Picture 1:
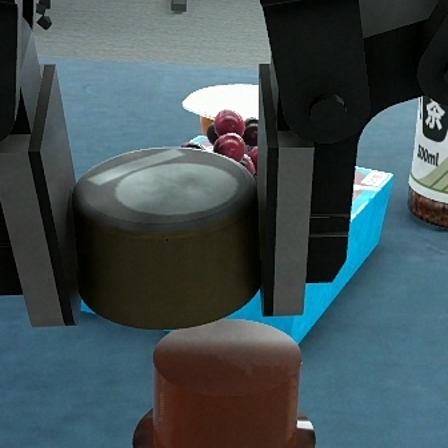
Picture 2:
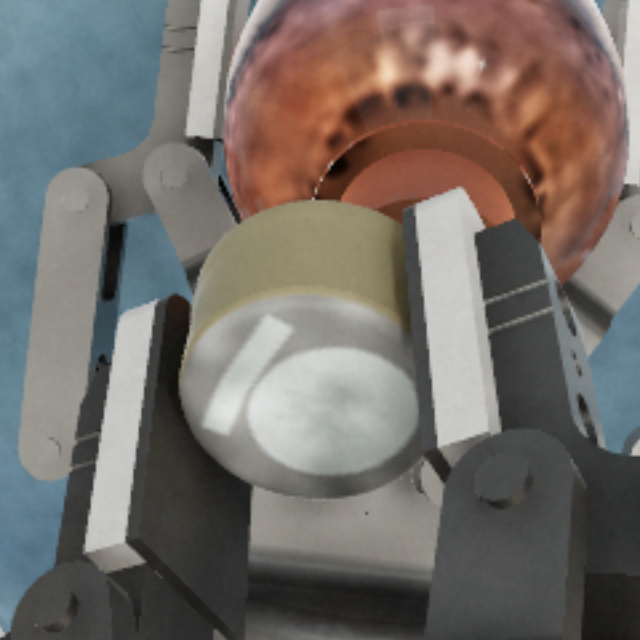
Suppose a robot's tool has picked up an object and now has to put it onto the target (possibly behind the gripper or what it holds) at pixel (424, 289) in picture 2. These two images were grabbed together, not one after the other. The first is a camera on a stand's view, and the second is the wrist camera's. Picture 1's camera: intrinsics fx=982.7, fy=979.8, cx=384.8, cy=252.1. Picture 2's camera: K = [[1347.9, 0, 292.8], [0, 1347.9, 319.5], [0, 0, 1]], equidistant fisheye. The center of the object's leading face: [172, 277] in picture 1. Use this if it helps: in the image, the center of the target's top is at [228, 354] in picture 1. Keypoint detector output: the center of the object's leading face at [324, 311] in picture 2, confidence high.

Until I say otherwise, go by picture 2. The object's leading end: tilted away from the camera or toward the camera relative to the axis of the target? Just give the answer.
toward

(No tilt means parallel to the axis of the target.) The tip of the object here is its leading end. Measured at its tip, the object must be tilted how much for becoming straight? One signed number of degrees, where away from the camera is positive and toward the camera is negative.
+7°

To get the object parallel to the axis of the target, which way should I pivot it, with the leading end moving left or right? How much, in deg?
0 deg

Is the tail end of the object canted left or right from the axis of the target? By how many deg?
0 deg

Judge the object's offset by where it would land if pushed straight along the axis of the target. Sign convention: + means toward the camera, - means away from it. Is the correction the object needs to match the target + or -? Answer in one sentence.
The correction is -.

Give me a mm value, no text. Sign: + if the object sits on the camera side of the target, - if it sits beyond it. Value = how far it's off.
1.7

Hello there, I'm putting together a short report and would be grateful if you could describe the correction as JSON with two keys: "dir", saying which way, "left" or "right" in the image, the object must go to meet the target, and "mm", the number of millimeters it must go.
{"dir": "right", "mm": 11.8}

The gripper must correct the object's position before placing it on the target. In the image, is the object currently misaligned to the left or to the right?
To the left
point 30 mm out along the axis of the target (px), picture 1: [233, 192]
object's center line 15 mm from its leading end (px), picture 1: [166, 200]
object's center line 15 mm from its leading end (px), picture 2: [313, 390]
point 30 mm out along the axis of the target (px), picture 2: [420, 419]
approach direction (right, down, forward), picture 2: [0.10, -0.48, 0.87]
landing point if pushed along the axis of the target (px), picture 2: [331, 268]
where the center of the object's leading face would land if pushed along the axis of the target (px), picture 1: [172, 333]

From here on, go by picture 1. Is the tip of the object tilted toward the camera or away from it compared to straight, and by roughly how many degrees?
Away from the camera, 6°

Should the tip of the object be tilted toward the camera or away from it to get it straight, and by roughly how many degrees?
Toward the camera, 6°
